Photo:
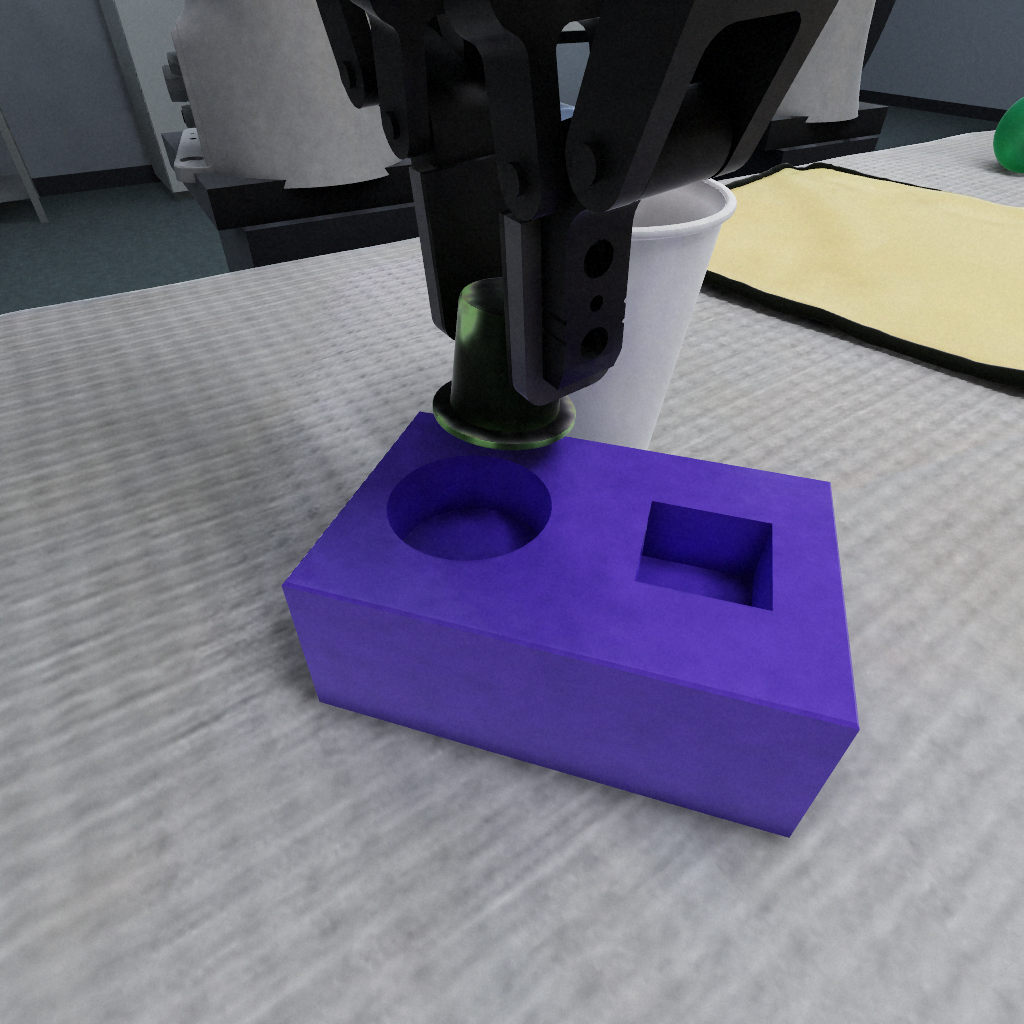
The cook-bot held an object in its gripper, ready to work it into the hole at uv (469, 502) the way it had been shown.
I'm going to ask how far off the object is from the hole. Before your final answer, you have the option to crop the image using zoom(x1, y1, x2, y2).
zoom(260, 250, 660, 650)
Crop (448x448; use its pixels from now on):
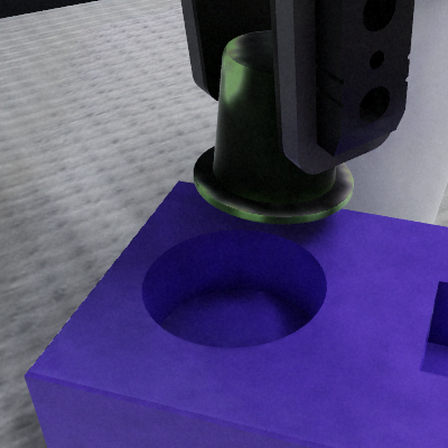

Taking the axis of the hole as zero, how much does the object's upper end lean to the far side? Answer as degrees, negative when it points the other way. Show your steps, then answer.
If it were straight, the object would be seen about 59° from end-on
It's seen about 60° from end-on
Its upper end leans 60 - 59 = 1° to the far side, so its bottom points to the near side
So: 1

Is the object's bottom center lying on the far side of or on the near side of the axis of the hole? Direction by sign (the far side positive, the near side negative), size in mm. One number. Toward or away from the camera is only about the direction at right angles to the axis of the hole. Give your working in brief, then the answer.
Bottom at (273, 181), hole at (234, 283)
Gap along the axis ≈ 10.3 mm
Pushed straight in, it lands at (273, 220)
Its miss has a component of 61.6 px to the far side
Scale that way ≈ 2.83 px/mm
Offset = 61.6 / 2.83 = 21.8 mm
So: 21.8

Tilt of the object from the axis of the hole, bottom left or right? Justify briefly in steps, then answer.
Bottom at (273, 181)
10 mm back along its center line: (277, 138)
If it were straight, that would be at (273, 139)
The difference has a component of 3.9 px right
At about 4.85 px/mm, that's 3.9 / 4.85 = 0.8 mm
Its upper end leans asin(0.8 / 10) = 5° that way, so its bottom points left
So: left

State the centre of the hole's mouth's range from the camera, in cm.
14.5 cm

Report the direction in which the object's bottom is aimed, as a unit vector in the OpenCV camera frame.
[-0.09, 0.78, 0.62]
